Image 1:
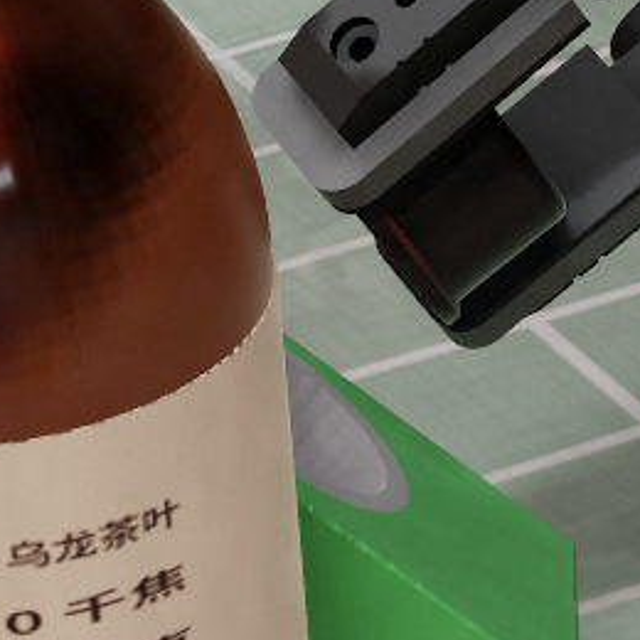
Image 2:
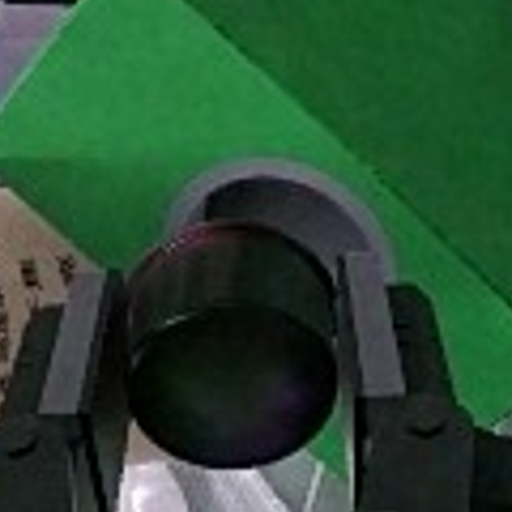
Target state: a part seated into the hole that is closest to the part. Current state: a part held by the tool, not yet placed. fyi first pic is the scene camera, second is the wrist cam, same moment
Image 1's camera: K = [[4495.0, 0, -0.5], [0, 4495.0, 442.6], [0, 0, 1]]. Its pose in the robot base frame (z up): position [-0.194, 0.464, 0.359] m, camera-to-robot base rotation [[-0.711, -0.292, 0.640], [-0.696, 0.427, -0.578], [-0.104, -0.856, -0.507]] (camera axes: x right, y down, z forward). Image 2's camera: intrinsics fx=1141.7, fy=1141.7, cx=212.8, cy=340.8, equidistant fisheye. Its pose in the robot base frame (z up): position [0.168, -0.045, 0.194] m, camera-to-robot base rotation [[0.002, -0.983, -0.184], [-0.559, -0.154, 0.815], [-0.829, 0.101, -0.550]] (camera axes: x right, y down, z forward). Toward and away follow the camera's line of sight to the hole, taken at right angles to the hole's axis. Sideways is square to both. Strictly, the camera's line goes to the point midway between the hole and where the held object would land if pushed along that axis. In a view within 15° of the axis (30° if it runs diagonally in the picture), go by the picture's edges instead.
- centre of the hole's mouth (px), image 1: [274, 398]
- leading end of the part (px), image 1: [363, 220]
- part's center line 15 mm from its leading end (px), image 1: [457, 144]
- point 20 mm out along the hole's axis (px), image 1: [371, 277]
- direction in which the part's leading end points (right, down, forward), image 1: [-0.77, 0.62, 0.11]
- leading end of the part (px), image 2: [230, 311]
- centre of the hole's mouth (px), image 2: [276, 268]
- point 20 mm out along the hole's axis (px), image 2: [242, 331]
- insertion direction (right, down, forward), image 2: [0.32, -0.56, 0.77]
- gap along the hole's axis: 24.1 mm
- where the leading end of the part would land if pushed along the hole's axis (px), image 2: [273, 236]
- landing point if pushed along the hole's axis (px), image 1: [247, 365]
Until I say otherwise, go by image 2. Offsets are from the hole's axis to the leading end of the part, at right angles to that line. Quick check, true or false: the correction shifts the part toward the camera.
False
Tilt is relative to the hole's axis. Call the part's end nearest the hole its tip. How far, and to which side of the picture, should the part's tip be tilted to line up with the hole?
17° to the right
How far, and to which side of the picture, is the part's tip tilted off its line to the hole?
17° to the left
